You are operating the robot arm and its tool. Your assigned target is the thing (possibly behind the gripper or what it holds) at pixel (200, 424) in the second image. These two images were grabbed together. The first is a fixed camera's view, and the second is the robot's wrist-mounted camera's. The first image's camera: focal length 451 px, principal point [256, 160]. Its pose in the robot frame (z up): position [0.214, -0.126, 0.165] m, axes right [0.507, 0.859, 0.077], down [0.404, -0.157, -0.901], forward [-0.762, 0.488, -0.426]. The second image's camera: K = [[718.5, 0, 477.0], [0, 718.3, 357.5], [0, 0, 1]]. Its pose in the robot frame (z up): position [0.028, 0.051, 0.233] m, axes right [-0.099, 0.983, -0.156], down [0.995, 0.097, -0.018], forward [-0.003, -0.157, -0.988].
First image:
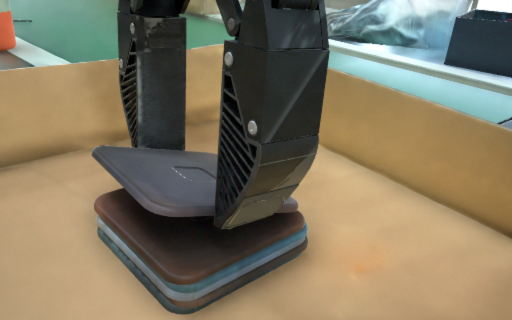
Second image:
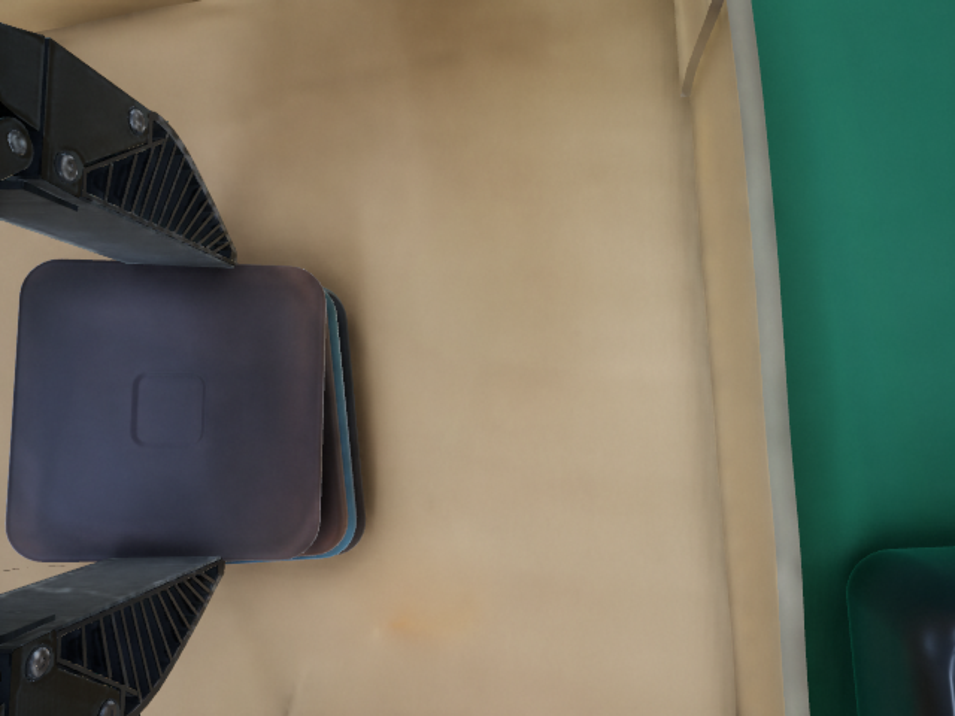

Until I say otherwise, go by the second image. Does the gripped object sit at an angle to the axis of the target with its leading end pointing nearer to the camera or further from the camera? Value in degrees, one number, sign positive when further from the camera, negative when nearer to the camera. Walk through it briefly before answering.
If it were straight, the gripped object would be seen about 32° from end-on
It's seen about 17° from end-on
Its rear end leans 32 - 17 = 15° nearer to the camera, so its leading end points further from the camera
=> +15

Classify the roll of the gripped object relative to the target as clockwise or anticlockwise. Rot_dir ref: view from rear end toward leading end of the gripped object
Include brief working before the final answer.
Across its leading end, its midline runs from [166, 560] to [179, 263]
Matched to the target, that would run from [184, 559] to [161, 263]
So it's rolled about 7° clockwise
=> Clockwise

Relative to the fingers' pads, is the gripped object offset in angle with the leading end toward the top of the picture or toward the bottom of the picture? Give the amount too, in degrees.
Hard to tell from this view: probably between 5 degrees up and 22 degrees down. A closer look or another angle would help.

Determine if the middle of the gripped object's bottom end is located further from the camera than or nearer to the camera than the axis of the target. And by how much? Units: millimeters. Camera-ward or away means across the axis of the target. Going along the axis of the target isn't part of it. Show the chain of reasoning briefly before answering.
The second image: leading end at [172, 409], target at [200, 424]
The first image: leading end at [194, 180], target at [199, 207]
Let g be the gap along the axis, d the offset away from the second image's camera, and s the offset downward in the second image
s ≈ -4.7 mm
In the second image it looks 6.0 mm out along the axis: 0.5 g + 0.86 d + 0.02 s = 6.0
In the first image it looks 12.0 mm out along the axis: 0.85 g - 0.32 d - 0.42 s = 12.0
Solving: g = 11.9 mm, d = 0.2 mm
=> 0.2 mm further

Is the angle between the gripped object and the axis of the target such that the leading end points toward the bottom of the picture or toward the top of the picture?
Down

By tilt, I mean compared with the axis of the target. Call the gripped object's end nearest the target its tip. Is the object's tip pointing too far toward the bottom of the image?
Yes
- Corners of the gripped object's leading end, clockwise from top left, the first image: [85, 149], [217, 157], [306, 211], [154, 218]
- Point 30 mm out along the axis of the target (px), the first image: [201, 147]
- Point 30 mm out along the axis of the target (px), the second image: [129, 434]
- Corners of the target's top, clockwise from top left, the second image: [64, 304], [318, 268], [347, 554], [87, 573]
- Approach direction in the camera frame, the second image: [0.16, 0.02, 0.99]
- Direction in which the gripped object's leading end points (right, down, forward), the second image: [-0.10, 0.08, 0.99]
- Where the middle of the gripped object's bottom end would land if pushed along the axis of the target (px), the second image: [198, 407]
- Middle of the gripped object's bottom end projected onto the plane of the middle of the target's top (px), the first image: [193, 202]

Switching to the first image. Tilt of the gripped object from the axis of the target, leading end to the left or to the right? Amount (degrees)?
11 degrees left

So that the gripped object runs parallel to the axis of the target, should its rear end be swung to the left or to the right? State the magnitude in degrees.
11 degrees left
